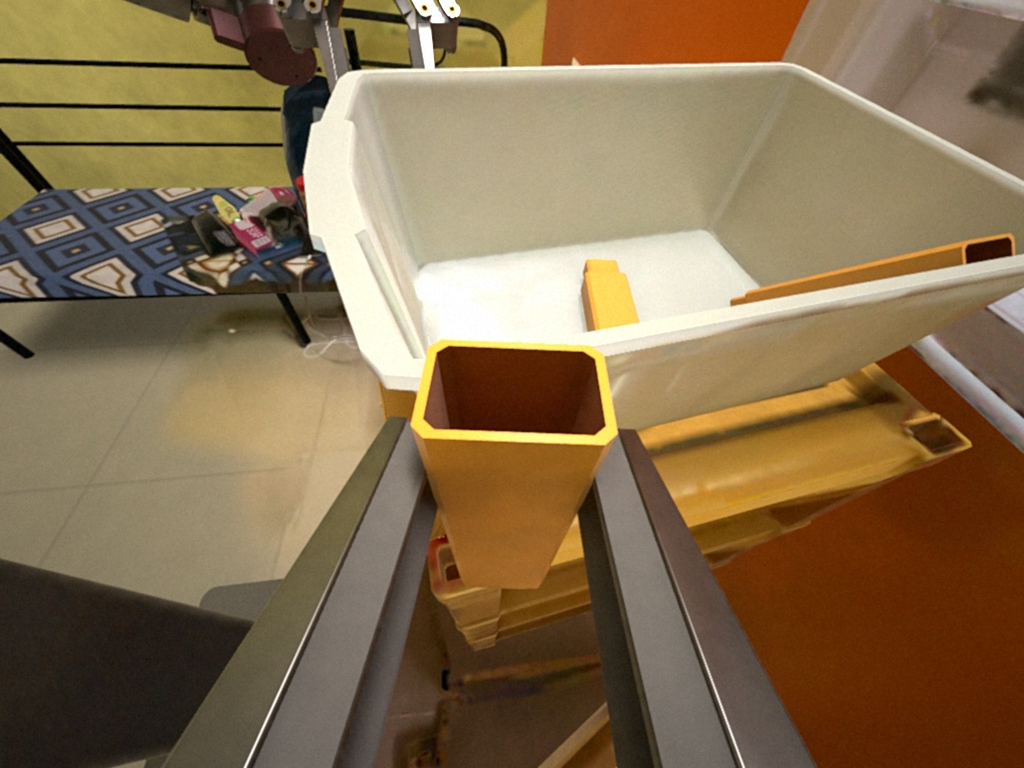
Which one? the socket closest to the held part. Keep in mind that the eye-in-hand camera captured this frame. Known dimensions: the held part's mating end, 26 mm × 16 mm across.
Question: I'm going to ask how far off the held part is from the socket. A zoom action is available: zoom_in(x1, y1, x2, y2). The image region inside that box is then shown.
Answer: zoom_in(380, 420, 620, 660)
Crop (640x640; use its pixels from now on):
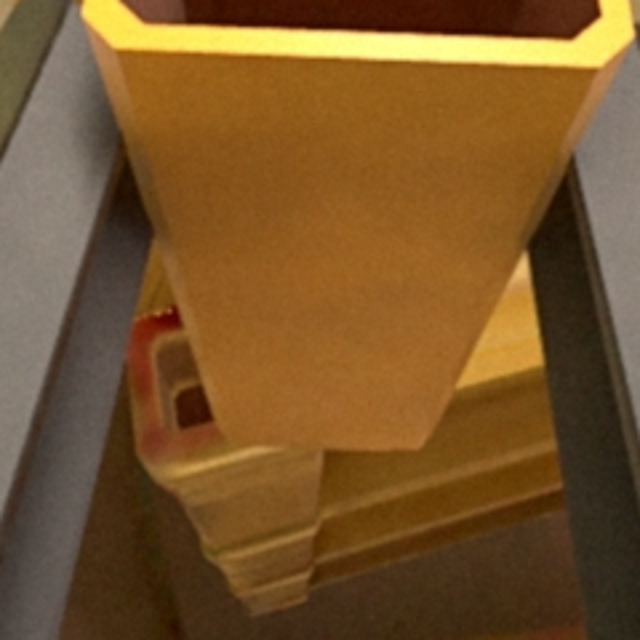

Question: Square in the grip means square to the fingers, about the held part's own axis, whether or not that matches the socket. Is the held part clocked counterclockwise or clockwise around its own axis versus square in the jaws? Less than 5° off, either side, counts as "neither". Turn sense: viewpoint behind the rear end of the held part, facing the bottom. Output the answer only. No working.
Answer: neither

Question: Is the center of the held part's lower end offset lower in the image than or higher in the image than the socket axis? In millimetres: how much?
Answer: lower, 5.7 mm

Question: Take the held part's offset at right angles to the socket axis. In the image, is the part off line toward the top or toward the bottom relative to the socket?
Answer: Toward the bottom

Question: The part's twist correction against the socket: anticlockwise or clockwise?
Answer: The twist correction is anticlockwise.
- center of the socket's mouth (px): (229, 365)
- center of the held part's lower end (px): (325, 398)
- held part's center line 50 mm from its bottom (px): (331, 315)
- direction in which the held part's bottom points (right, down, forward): [-0.04, 0.62, 0.78]
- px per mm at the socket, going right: 5.5

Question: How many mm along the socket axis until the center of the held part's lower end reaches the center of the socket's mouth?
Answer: Hard to tell when looking along the axis: roughly 0 to 18 mm. A side view would settle it.
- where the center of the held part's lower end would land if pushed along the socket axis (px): (324, 400)
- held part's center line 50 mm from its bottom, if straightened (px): (334, 315)
